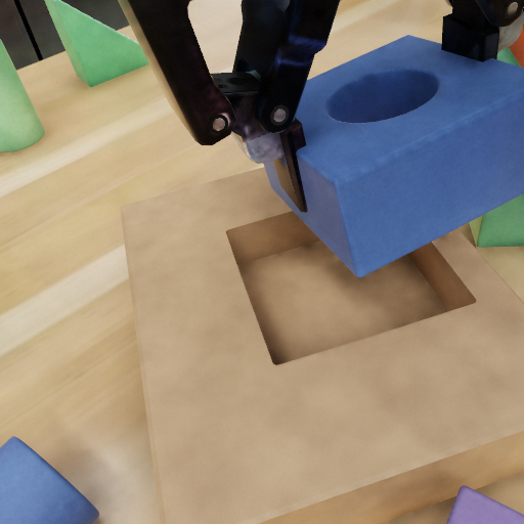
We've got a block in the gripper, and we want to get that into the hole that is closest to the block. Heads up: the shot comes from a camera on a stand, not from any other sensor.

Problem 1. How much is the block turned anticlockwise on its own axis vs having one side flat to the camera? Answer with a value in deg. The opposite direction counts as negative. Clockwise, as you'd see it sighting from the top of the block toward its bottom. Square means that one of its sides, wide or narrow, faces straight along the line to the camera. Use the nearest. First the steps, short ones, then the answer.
Across its bottom, its midline runs from (307, 228) to (474, 144)
Square to the camera, that would run from (298, 203) to (497, 166)
So it's rolled about 28° anticlockwise
So: +28

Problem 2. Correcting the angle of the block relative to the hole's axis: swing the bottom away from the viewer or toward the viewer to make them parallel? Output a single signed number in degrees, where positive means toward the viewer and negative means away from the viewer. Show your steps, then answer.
If it were straight, the block would be seen about 53° from end-on
It's seen about 57° from end-on
Its top leans 57 - 53 = 4° away from the viewer, so its bottom points toward the viewer
So: -4

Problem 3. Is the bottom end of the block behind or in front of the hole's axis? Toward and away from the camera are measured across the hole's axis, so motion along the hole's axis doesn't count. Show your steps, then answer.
Bottom at (392, 185), hole at (337, 262)
Gap along the axis ≈ 22.5 mm
Pushed straight in, it lands at (390, 229)
Its miss has a component of 32.9 px away from the viewer
Scale that way ≈ 1.67 px/mm
Offset = 32.9 / 1.67 = 19.7 mm
So: behind

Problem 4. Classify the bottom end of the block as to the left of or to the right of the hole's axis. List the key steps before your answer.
Bottom at (392, 185), hole at (337, 262)
Gap along the axis ≈ 22.5 mm
Pushed straight in, it lands at (390, 229)
Its miss has a component of 52.6 px to the right
Scale that way ≈ 2.49 px/mm
Offset = 52.6 / 2.49 = 21.1 mm
So: right

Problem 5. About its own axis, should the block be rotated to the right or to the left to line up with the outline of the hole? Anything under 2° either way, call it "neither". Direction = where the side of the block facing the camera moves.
left

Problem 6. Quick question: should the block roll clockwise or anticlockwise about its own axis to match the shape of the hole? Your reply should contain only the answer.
clockwise
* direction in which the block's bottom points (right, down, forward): [0.29, 0.74, 0.61]
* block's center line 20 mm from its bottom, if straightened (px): (395, 140)
